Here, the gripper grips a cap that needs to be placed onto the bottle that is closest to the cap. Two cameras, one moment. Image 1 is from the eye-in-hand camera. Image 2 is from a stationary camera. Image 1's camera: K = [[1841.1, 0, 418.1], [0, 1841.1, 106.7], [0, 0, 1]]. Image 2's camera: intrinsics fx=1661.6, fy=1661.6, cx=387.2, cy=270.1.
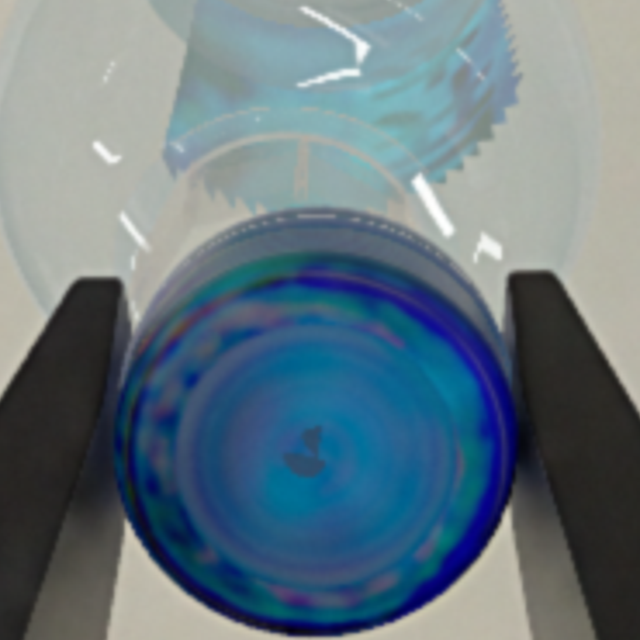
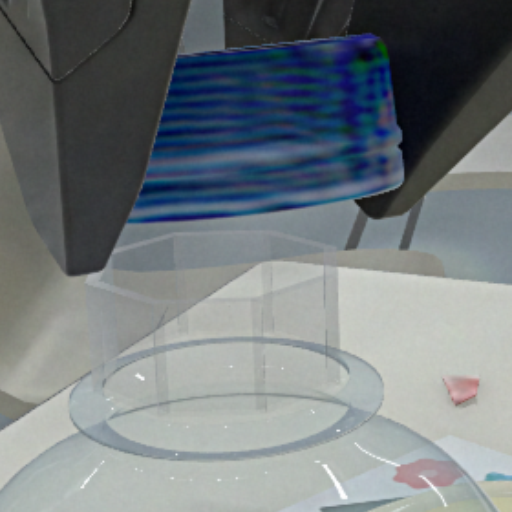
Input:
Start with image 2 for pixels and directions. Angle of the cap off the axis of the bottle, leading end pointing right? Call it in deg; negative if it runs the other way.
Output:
4

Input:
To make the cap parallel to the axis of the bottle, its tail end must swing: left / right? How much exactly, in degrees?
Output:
Right, 4°

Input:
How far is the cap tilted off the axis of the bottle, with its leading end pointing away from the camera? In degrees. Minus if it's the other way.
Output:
-9

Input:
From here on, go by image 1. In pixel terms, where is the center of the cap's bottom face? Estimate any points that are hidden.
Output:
[318, 387]

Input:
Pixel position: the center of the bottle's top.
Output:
[280, 328]

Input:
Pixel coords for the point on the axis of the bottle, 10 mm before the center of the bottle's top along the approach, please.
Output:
[275, 386]

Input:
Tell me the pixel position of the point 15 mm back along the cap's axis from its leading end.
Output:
[316, 454]

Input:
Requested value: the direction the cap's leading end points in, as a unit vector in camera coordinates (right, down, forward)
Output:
[-0.04, -0.20, 0.98]

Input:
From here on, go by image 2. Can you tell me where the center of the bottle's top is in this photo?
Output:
[214, 264]

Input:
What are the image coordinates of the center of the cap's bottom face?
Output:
[249, 200]

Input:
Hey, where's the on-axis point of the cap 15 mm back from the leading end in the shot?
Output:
[232, 54]

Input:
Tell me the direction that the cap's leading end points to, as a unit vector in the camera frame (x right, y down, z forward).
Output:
[0.11, 0.98, 0.14]

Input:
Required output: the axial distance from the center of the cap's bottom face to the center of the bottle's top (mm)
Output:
6.8 mm

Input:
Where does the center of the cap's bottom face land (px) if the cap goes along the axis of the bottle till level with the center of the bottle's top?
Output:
[252, 263]

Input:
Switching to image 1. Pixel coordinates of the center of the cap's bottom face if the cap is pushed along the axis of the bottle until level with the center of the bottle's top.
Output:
[320, 348]

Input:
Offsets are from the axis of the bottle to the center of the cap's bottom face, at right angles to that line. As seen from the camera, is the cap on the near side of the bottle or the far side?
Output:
far

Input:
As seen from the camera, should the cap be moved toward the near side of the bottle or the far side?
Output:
near
